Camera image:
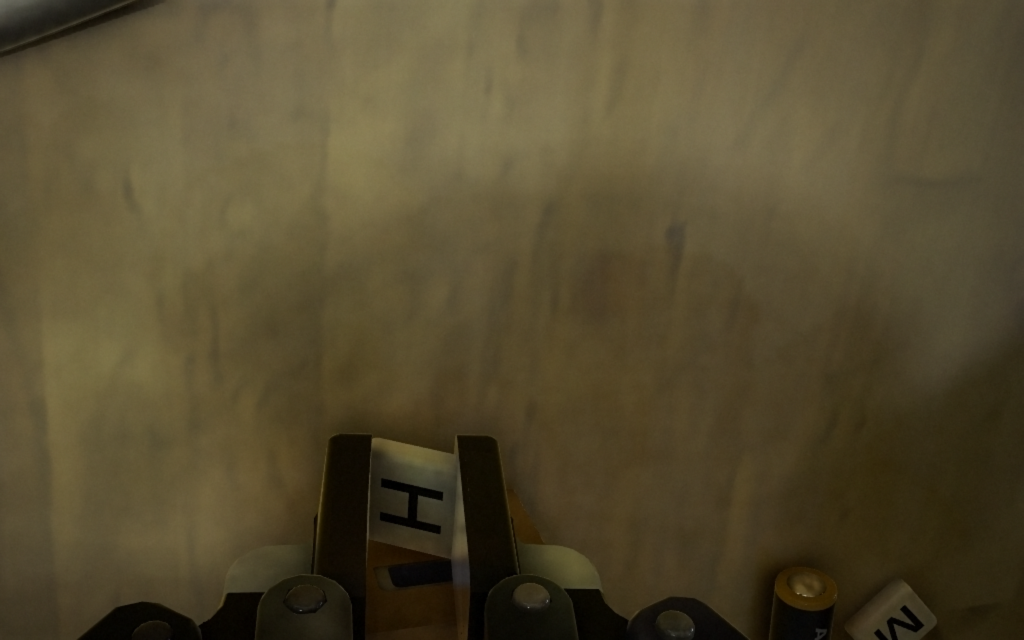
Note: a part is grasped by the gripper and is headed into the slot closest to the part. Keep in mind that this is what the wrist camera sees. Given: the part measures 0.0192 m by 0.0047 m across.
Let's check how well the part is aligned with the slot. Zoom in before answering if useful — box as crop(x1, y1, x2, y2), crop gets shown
crop(230, 310, 540, 620)
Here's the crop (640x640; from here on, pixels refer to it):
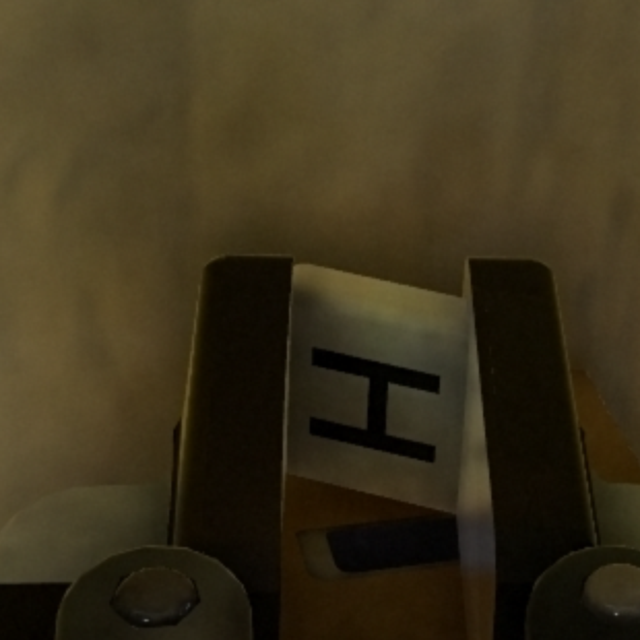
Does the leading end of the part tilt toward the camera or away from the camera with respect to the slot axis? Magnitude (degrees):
4° away
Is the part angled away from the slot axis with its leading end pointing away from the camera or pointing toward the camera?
Away
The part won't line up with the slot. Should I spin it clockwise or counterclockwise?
Spin it 32° counterclockwise.
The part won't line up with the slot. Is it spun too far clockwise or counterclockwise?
It's spun 32° too far clockwise.
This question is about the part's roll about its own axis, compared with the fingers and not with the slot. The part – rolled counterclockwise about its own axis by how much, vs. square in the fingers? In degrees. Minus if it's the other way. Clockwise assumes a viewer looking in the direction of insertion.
-21
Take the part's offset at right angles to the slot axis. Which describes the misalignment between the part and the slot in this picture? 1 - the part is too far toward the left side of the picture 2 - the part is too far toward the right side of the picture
1
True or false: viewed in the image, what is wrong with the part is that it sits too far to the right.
False
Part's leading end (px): [376, 482]
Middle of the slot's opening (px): [447, 539]
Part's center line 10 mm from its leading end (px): [381, 387]
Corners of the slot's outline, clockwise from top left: [324, 532], [549, 505], [569, 545], [338, 574]
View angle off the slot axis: 54°
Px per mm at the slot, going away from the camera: 6.9
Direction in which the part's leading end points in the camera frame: [-0.09, 0.90, 0.43]
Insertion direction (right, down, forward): [-0.08, 0.93, 0.37]
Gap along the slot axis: 5.5 mm
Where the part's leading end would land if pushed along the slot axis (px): [373, 536]
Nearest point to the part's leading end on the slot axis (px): [450, 486]
